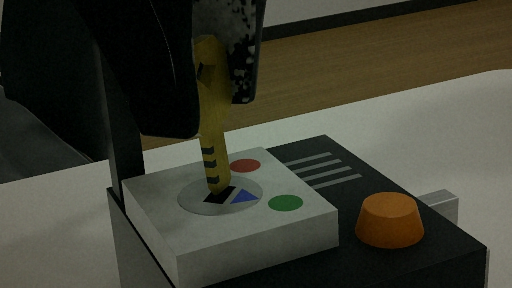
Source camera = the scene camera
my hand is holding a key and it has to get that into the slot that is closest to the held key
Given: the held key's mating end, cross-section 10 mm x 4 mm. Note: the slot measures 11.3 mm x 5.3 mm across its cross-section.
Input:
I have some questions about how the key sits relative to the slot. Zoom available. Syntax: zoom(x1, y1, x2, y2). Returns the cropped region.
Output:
zoom(150, 100, 280, 230)
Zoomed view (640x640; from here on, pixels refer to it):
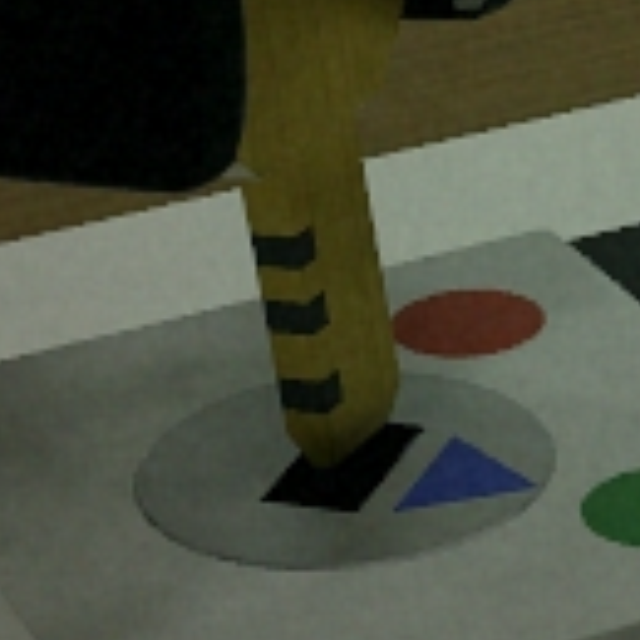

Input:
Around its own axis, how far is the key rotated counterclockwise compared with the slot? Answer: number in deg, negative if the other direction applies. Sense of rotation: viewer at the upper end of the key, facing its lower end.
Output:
-8

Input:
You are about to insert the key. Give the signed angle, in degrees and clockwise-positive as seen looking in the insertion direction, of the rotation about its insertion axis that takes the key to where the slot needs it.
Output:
-8°

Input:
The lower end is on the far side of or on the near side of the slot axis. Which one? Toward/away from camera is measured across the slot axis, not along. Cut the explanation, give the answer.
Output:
far side

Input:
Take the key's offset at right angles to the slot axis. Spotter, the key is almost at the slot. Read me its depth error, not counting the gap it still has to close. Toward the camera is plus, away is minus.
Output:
-2.2 mm

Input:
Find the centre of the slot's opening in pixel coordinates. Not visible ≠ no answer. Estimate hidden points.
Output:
(344, 463)

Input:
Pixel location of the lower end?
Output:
(351, 443)

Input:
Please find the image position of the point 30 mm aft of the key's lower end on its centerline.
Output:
(280, 51)

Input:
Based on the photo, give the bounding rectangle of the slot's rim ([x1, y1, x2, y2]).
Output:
[271, 421, 415, 508]

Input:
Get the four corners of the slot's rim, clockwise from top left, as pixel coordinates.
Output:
(338, 421), (415, 430), (351, 508), (271, 497)

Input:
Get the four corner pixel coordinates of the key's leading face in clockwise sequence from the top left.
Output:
(300, 470), (364, 414), (400, 418), (337, 474)

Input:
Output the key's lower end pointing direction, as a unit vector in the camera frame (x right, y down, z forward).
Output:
[0.15, 0.91, 0.38]

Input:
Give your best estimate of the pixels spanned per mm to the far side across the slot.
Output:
6.5

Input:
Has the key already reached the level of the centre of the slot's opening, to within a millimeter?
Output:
yes

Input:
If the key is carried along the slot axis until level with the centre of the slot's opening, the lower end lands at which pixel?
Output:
(351, 448)
